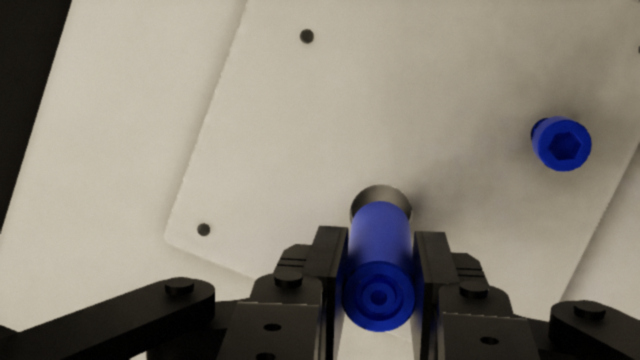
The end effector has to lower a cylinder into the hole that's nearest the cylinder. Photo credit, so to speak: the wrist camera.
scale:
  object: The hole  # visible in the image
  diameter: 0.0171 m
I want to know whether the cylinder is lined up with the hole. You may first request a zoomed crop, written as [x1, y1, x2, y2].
[300, 150, 480, 330]
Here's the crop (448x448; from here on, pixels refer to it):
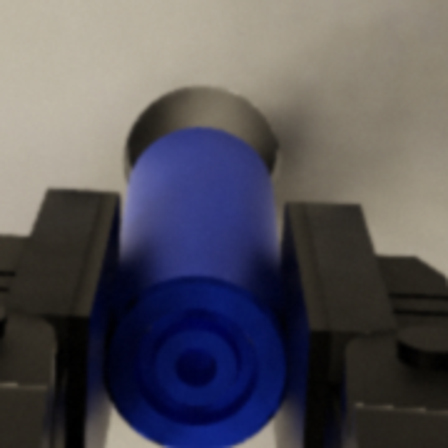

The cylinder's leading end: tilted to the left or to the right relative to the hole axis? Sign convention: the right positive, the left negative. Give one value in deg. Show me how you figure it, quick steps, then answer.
Leading end at (200, 196)
30 mm back along its center line: (197, 290)
If it were straight, that would be at (197, 282)
The difference has a component of 0.1 px to the right
At about 10.61 px/mm, that's 0.1 / 10.61 = 0.0 mm
Its back end leans asin(0.0 / 30) = 0° that way
So: 0

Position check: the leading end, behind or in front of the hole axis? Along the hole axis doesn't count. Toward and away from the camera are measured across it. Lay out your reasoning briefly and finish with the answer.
Leading end at (200, 196), hole at (202, 162)
Gap along the axis ≈ 3.7 mm
Pushed straight in, it lands at (200, 187)
Its miss has a component of 25.6 px away from the viewer
Scale that way ≈ 8.66 px/mm
Offset = 25.6 / 8.66 = 3.0 mm
So: behind

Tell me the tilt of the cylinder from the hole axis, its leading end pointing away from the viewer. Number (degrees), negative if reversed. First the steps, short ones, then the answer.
If it were straight, the cylinder would be seen about 16° from end-on
It's seen about 17° from end-on
Its back end leans 17 - 16 = 1° away from the viewer, so its leading end points toward the viewer
So: -1
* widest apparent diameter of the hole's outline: 155 px
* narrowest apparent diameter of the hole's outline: 148 px
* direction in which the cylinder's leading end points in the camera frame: [0.08, -0.23, 0.97]
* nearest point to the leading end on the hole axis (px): (202, 170)
